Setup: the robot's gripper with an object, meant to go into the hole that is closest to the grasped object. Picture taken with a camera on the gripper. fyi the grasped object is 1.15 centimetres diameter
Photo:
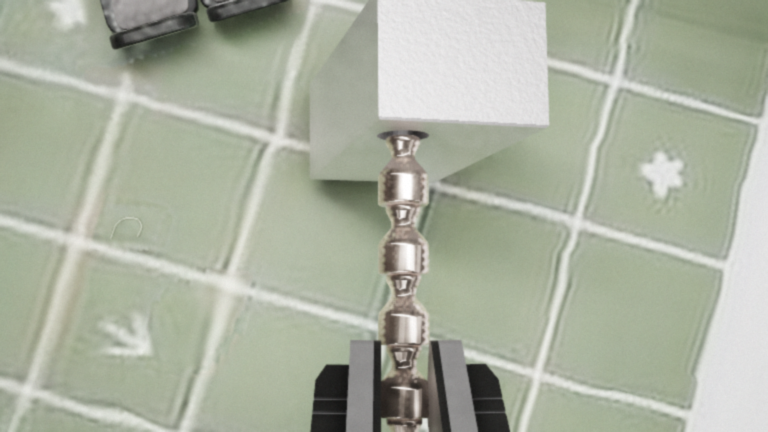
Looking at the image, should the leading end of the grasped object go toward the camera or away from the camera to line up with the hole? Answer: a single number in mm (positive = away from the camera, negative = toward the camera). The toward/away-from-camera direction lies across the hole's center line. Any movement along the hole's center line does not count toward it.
4.6

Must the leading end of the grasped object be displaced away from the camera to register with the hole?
yes

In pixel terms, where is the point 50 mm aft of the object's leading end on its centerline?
x=404, y=356

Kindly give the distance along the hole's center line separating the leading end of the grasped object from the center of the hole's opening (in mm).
1.4 mm

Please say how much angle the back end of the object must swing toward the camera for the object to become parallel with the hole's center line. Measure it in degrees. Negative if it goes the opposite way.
-1

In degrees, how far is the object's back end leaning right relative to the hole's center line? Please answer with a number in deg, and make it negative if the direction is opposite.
0

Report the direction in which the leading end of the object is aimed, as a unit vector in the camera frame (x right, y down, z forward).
[0.00, -0.99, 0.13]

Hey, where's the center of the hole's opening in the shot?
x=403, y=135

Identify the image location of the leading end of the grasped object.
x=402, y=137

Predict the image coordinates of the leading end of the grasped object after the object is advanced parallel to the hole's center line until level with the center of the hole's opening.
x=402, y=131

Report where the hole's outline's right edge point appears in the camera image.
x=429, y=135

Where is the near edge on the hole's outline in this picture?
x=402, y=130
